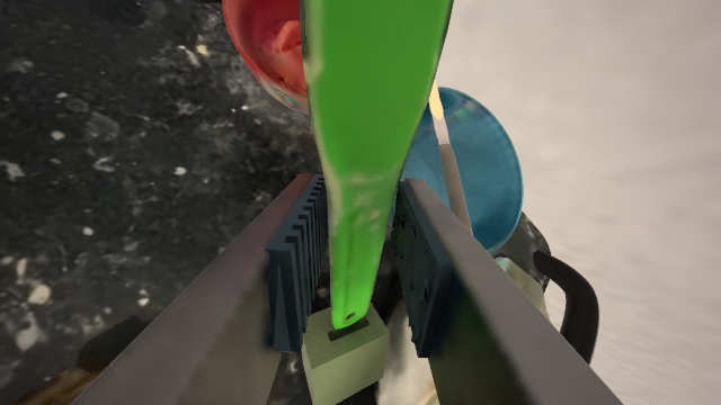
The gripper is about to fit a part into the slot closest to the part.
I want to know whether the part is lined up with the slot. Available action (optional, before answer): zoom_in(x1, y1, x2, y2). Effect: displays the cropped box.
zoom_in(270, 180, 440, 350)
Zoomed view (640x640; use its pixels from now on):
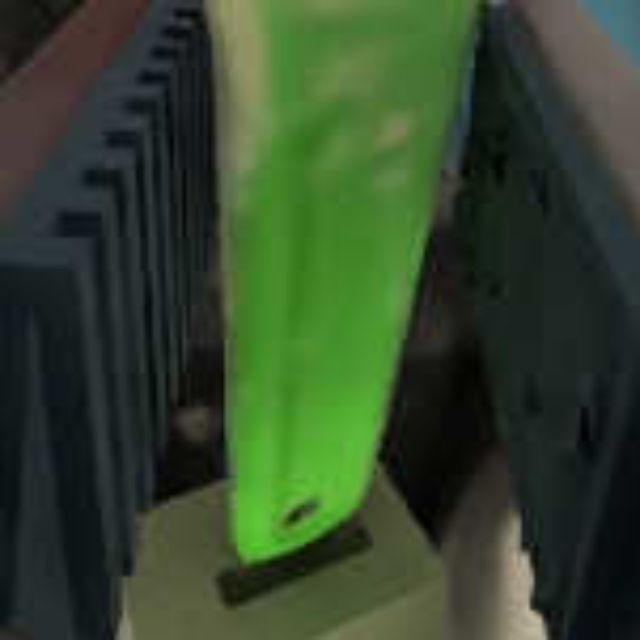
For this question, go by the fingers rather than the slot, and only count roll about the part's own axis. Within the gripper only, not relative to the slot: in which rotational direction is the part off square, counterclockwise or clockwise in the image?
Counterclockwise
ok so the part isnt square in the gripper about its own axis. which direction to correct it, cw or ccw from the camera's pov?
cw
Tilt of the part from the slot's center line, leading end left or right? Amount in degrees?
left, 2°
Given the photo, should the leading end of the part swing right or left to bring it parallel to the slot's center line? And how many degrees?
right, 2°
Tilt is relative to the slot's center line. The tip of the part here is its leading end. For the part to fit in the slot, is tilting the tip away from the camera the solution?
No
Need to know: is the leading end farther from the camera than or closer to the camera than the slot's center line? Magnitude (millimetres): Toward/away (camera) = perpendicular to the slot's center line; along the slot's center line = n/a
farther, 2.0 mm
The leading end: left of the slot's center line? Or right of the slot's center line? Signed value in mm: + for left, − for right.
-0.4
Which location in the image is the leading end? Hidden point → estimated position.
[299, 534]
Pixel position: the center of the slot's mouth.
[296, 560]
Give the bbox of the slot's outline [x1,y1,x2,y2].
[213, 515, 375, 611]
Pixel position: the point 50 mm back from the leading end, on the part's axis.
[322, 331]
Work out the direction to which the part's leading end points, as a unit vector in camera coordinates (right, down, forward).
[-0.08, 0.76, 0.64]
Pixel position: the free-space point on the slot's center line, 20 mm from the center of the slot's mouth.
[299, 460]
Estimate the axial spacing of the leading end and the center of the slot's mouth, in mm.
2.7 mm
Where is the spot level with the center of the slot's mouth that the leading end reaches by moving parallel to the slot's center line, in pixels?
[299, 547]
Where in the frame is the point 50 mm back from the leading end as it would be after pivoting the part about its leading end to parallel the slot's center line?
[311, 245]
